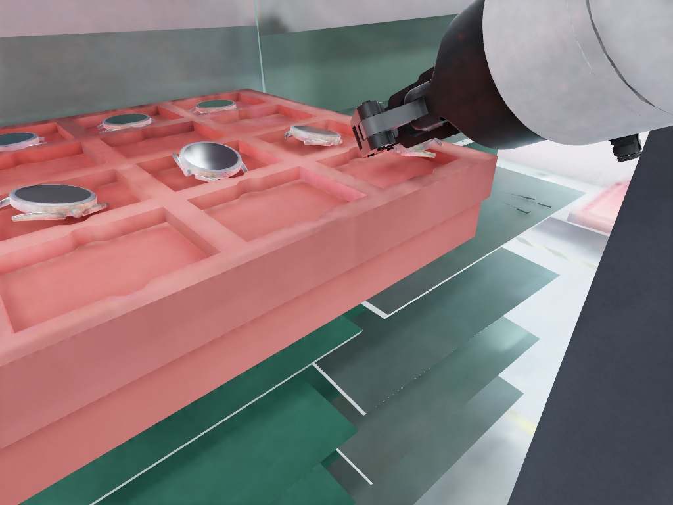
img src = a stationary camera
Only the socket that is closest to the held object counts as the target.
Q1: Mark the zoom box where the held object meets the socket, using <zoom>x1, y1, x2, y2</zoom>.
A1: <zoom>250, 10, 530, 290</zoom>
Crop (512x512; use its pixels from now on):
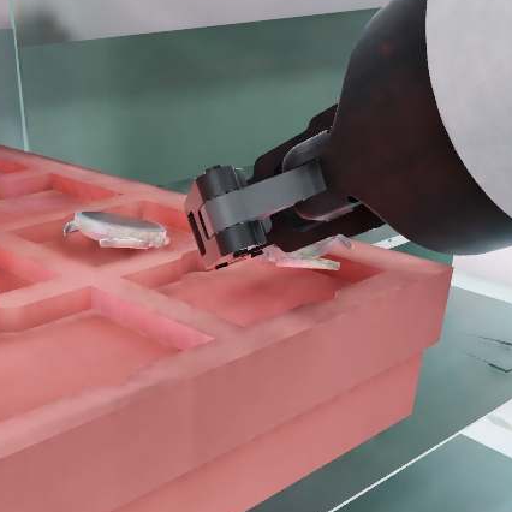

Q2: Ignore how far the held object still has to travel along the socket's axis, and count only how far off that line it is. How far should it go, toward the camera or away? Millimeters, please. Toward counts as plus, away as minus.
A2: +8 mm

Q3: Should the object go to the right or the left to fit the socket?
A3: It should go to the left.

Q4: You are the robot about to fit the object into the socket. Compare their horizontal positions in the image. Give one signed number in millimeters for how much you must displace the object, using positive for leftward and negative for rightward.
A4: +10 mm

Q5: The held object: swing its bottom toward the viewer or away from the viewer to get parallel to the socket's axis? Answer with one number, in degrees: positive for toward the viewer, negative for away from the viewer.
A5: 5.6

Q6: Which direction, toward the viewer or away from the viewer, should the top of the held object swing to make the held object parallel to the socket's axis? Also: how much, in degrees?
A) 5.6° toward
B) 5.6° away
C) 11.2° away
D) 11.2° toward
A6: B

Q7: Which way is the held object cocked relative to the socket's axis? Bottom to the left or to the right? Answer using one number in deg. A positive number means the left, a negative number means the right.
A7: 3.3

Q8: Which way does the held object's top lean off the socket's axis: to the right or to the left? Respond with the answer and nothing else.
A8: Right
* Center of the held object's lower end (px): (279, 247)
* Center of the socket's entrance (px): (254, 273)
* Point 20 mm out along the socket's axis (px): (257, 227)
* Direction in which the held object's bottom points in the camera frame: [-0.04, 0.79, 0.61]
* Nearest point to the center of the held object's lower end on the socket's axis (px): (255, 252)
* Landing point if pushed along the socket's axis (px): (277, 268)
